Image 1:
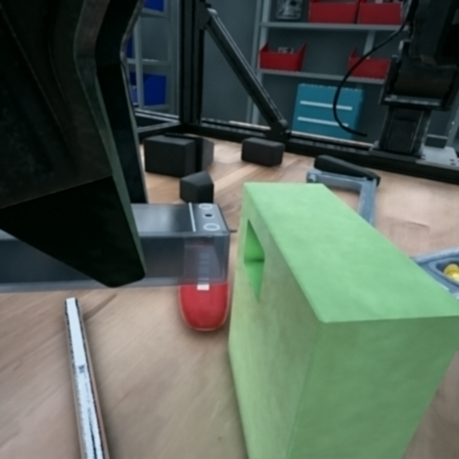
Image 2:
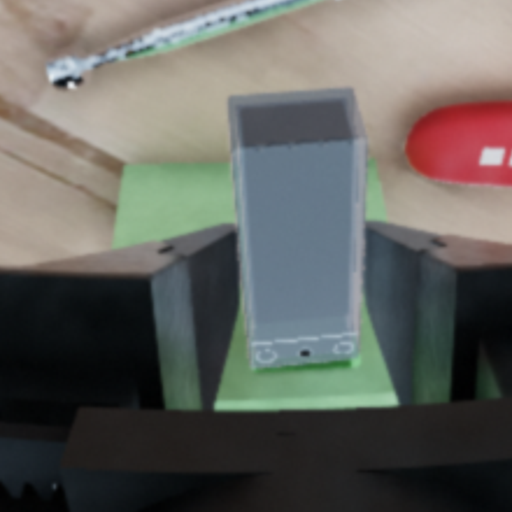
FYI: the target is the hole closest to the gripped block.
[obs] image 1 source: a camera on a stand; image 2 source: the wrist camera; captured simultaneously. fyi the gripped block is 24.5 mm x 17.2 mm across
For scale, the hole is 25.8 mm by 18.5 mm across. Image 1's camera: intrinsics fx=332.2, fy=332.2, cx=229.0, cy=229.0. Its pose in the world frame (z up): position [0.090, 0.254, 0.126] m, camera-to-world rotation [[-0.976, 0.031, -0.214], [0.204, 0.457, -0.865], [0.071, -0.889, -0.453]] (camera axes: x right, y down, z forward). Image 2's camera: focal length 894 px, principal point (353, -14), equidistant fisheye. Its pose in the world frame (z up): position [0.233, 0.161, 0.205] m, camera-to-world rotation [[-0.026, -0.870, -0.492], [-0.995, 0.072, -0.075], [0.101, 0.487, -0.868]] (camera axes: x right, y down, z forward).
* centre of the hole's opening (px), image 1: (252, 258)
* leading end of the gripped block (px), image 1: (223, 241)
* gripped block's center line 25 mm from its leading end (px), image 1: (141, 242)
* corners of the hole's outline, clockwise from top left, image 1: (248, 216), (265, 254), (258, 305), (243, 261)
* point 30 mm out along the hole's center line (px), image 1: (161, 260)
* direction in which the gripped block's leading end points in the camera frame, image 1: [0.99, -0.01, 0.17]
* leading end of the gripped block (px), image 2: (300, 337)
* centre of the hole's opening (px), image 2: (304, 339)
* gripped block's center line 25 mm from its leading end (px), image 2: (298, 263)
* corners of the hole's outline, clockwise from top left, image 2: (249, 313), (353, 308), (361, 366), (251, 372)
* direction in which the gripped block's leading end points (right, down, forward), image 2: [-0.02, 0.88, 0.48]
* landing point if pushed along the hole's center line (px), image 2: (301, 364)
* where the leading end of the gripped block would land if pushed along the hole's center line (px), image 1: (256, 240)
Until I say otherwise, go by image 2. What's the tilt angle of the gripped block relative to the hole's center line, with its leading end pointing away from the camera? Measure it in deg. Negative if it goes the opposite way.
0
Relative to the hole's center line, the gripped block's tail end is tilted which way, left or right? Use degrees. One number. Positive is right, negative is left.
-1
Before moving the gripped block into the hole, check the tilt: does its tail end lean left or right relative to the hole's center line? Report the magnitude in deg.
1° left
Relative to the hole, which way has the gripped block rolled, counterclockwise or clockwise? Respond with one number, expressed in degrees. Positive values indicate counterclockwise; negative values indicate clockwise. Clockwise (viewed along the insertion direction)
3
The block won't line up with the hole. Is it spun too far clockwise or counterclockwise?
It's spun 3° too far counterclockwise.
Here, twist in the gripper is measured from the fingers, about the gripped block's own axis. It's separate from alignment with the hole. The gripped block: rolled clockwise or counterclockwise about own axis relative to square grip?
counterclockwise
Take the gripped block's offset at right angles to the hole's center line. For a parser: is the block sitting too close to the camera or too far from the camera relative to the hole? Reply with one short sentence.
It is too close to the camera.
